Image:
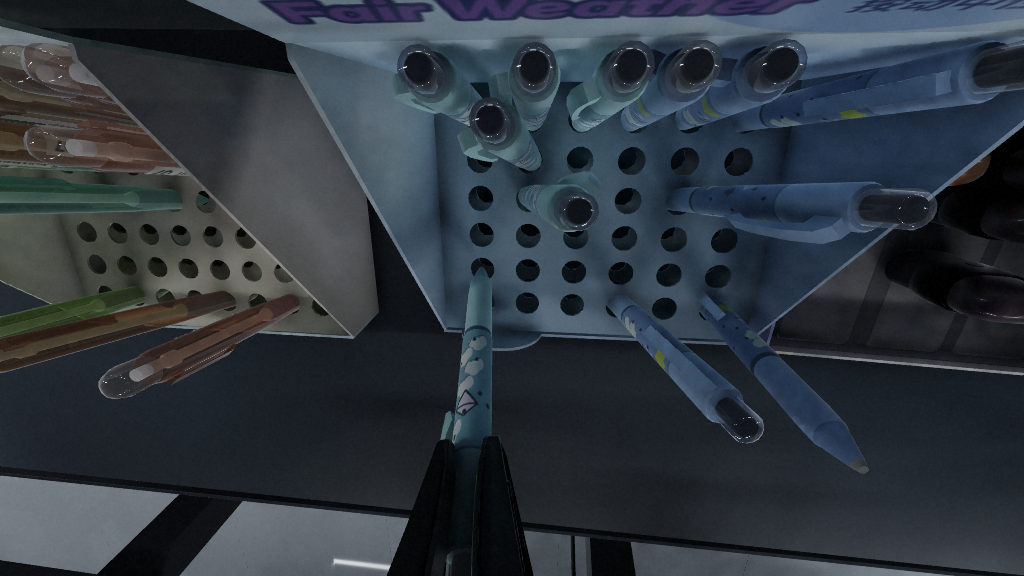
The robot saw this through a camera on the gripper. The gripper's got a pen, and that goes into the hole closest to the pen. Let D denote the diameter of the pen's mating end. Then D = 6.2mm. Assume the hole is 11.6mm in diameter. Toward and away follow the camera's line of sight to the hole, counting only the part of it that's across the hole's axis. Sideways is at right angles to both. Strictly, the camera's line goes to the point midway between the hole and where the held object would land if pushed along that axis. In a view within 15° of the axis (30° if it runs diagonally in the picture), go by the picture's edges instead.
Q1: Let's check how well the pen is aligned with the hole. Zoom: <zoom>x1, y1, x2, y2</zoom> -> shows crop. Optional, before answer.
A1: <zoom>430, 230, 530, 330</zoom>
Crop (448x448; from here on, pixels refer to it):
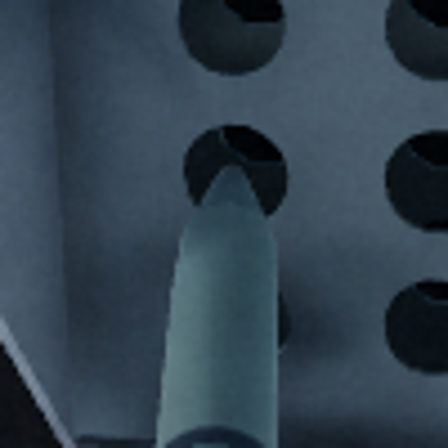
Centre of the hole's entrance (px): [235, 175]
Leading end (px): [232, 172]
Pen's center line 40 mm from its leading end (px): [218, 402]
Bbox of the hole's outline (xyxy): [182, 124, 288, 226]
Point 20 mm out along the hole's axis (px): [198, 239]
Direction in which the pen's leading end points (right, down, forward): [-0.03, -0.55, 0.84]
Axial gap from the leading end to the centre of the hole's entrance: 5 mm
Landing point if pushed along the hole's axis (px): [240, 157]
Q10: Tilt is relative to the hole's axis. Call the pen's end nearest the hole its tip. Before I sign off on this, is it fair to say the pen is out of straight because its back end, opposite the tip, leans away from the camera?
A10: Yes
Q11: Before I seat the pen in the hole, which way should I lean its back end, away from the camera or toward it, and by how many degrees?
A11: Toward the camera, by 7 degrees.
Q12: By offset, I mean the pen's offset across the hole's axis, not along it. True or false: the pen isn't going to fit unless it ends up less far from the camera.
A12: False
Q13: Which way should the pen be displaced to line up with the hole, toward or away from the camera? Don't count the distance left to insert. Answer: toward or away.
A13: away
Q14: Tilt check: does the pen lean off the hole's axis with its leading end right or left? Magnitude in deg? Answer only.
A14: Left, 13 degrees
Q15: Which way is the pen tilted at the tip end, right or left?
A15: Left
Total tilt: 15 degrees
